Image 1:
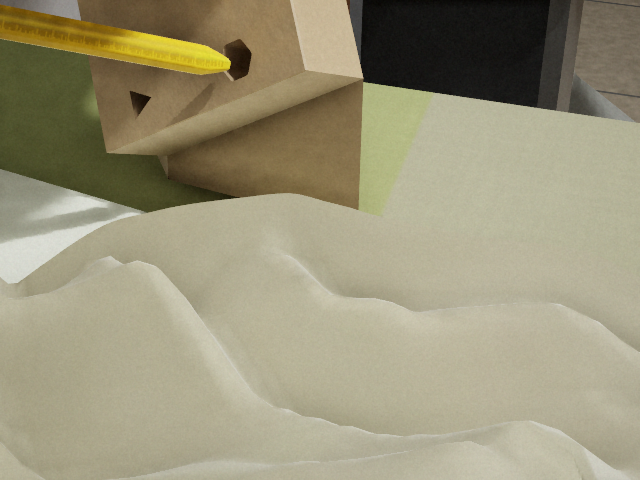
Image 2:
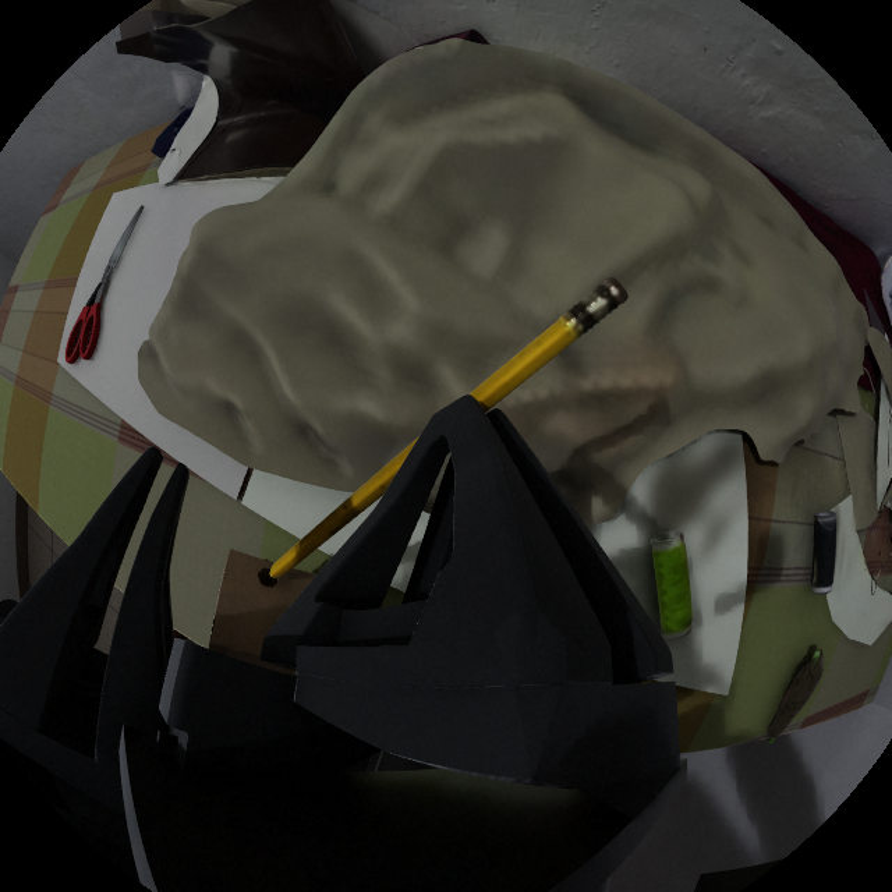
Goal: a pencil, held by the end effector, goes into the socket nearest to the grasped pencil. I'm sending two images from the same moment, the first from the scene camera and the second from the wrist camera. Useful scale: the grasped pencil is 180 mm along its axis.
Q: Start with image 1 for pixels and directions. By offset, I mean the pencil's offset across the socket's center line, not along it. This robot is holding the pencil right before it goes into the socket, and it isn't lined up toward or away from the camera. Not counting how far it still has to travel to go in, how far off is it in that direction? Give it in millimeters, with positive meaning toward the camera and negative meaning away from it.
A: -1.1 mm

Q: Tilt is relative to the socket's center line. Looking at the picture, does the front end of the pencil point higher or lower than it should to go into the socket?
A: lower

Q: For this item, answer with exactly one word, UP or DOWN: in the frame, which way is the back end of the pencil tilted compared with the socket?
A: UP

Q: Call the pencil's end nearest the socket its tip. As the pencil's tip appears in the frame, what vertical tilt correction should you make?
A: Tip tilted up

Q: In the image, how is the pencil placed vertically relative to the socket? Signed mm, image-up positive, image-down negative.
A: -1.6 mm

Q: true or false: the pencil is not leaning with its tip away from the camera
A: true

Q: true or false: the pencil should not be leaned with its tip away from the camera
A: false
